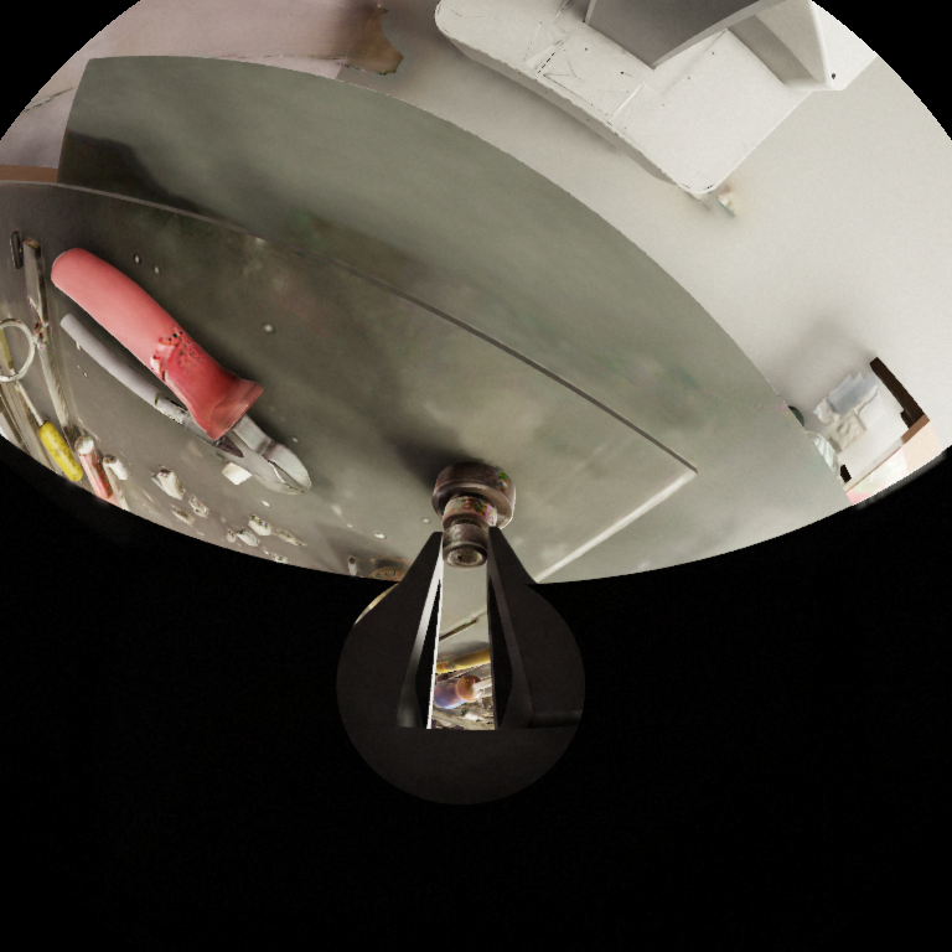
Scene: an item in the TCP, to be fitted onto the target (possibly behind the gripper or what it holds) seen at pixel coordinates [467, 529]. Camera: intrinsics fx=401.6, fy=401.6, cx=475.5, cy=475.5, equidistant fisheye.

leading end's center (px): (465, 536)
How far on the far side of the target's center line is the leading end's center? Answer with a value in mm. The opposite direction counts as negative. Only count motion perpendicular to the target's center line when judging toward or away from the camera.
-1.9
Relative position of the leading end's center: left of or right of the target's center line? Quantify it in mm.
left, 0.3 mm
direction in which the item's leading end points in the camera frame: [0.00, -0.72, 0.70]
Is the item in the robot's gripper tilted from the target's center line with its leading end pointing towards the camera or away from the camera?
away
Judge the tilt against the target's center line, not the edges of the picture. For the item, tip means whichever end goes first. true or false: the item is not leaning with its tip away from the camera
false
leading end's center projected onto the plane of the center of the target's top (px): (467, 526)
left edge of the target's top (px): (440, 523)
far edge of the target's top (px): (464, 543)
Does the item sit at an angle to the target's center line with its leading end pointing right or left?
left
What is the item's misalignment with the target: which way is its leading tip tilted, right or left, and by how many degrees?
Left, 8.9 degrees
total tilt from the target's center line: 9.5°
